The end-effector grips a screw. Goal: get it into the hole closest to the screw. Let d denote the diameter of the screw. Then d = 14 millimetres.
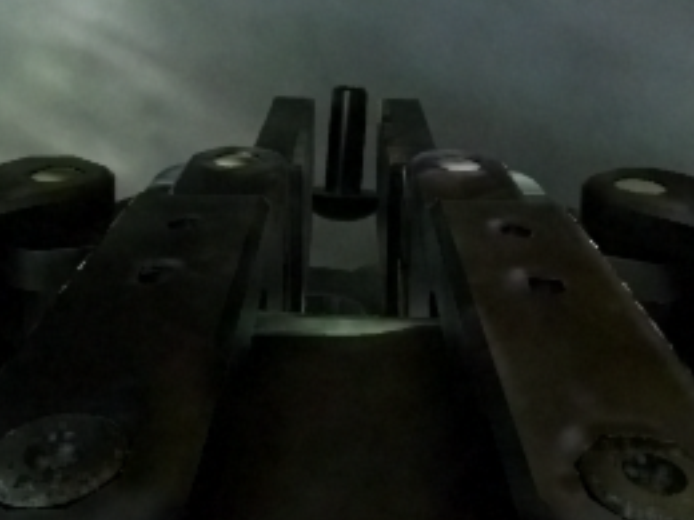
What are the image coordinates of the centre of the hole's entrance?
(319, 316)
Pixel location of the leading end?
(340, 218)
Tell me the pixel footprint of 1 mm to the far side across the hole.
2.8
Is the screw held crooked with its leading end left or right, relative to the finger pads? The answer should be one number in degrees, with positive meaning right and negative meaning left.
-3
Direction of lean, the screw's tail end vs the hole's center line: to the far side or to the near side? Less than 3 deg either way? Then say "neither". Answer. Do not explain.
far side
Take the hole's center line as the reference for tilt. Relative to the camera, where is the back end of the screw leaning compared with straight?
Away from the camera
